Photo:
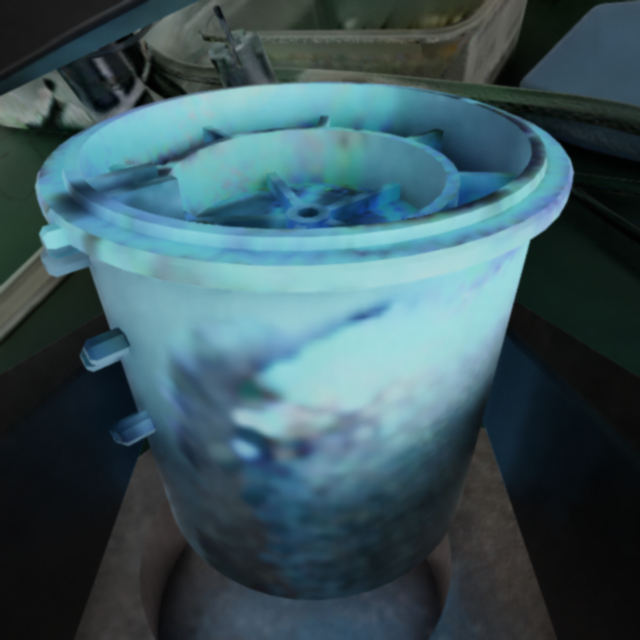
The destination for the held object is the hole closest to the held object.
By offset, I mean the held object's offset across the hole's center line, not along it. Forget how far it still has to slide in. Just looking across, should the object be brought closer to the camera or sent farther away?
closer
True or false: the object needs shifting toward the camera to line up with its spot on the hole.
True
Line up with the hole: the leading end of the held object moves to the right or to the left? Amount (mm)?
left, 4.0 mm
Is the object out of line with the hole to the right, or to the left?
right
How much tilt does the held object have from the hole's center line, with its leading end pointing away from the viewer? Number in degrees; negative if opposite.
+7
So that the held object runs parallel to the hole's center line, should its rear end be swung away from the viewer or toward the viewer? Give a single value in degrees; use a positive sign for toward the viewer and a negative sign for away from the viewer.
-7
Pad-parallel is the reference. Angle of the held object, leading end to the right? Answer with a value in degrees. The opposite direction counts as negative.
0
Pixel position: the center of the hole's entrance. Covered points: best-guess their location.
(296, 534)
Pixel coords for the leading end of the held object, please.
(315, 450)
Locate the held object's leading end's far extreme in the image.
(309, 355)
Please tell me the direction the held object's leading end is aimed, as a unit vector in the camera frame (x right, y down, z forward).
[0.02, 0.80, 0.60]
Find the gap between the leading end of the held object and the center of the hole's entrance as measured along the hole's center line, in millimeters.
16.9 mm
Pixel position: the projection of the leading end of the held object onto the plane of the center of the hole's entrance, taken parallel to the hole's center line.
(317, 514)
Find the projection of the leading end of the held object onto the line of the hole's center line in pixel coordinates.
(293, 469)
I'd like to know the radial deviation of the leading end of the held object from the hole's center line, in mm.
5.8 mm
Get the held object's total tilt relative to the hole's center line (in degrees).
7°
